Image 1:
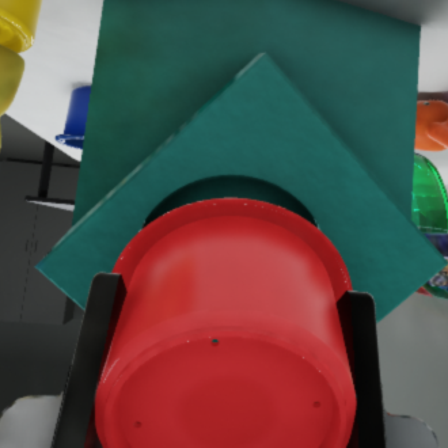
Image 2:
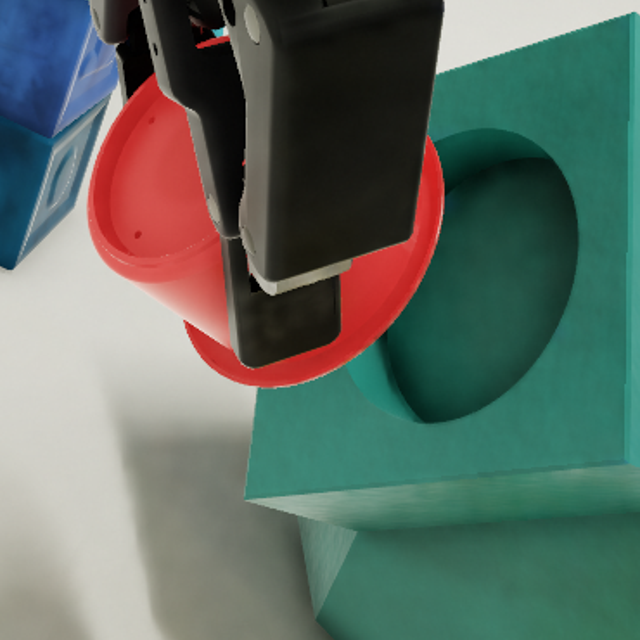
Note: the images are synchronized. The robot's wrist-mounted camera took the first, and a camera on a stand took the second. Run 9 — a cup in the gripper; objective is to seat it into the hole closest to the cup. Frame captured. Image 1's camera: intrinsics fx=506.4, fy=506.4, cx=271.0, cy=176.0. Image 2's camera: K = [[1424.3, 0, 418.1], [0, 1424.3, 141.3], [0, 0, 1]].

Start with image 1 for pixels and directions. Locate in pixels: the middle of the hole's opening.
(231, 270)
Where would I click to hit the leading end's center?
(231, 304)
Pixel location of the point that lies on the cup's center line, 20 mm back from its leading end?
(229, 351)
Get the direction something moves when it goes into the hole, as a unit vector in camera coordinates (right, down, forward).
[-0.08, -0.23, 0.97]
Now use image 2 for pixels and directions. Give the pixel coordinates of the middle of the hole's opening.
(450, 270)
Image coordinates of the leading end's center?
(312, 240)
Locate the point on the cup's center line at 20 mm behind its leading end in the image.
(257, 200)
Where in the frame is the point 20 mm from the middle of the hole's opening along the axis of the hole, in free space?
(396, 244)
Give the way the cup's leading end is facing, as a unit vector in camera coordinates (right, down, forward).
[0.53, 0.48, 0.70]
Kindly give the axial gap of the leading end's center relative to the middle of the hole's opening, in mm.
41.8
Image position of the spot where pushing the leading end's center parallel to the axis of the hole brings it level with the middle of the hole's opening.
(431, 295)
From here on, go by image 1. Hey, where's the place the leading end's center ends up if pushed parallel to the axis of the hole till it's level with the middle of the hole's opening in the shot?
(231, 251)
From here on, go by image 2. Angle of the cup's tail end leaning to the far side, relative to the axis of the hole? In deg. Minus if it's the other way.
-3
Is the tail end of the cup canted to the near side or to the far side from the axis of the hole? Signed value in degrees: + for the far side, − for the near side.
-3
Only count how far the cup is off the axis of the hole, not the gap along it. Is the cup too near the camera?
No
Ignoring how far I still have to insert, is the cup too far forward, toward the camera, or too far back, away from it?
It's too far back.
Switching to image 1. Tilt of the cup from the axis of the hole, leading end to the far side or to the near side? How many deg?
9 degrees to the near side
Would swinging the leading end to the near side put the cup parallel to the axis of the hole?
No
